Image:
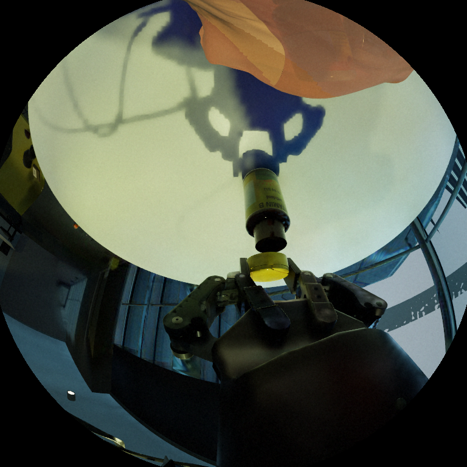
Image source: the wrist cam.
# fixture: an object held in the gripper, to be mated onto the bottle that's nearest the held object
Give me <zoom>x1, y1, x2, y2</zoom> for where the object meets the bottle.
<zoom>210, 190, 310, 290</zoom>
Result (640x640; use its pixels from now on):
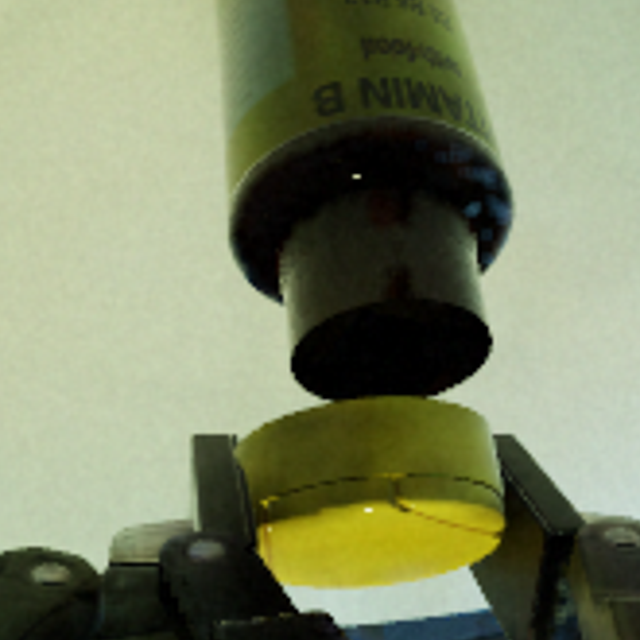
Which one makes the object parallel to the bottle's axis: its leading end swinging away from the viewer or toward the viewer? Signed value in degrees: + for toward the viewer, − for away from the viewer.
-5
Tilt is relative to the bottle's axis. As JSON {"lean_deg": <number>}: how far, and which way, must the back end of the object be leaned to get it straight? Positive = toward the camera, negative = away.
{"lean_deg": 5}
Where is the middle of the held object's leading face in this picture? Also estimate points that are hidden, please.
(363,450)
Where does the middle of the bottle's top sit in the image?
(391,357)
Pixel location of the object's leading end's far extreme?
(370,491)
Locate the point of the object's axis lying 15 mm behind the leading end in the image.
(371,545)
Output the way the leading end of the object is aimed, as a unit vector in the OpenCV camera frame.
[-0.01, -0.86, 0.51]
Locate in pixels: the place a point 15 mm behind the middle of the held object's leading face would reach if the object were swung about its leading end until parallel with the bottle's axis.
(372,542)
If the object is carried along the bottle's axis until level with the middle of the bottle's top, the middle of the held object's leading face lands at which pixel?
(353,367)
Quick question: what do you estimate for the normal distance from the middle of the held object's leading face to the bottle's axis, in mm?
6.3 mm
